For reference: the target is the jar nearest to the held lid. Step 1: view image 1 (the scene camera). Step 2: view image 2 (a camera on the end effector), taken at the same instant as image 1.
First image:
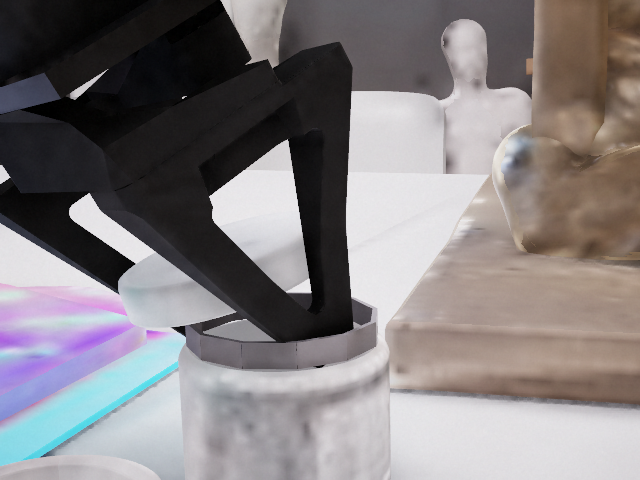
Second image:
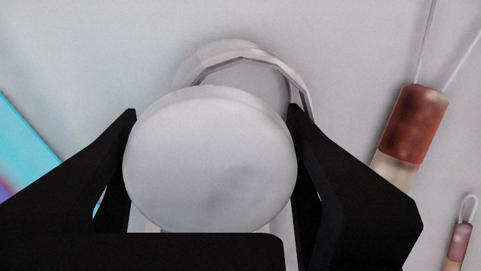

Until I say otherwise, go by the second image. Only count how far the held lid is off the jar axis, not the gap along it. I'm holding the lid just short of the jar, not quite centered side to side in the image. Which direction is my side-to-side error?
Leftward.
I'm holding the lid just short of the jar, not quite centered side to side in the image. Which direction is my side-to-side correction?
Rightward.
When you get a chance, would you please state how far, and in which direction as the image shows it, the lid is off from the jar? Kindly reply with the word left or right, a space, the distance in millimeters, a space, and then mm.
left 15.9 mm
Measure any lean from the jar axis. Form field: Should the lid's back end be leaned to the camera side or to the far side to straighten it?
The back end should be leaned 12° to the camera side.
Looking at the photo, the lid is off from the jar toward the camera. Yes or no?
No
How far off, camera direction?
3.1 mm too far from the camera.
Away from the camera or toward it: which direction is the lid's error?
Away from the camera.
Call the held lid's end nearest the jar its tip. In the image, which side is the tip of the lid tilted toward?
Right
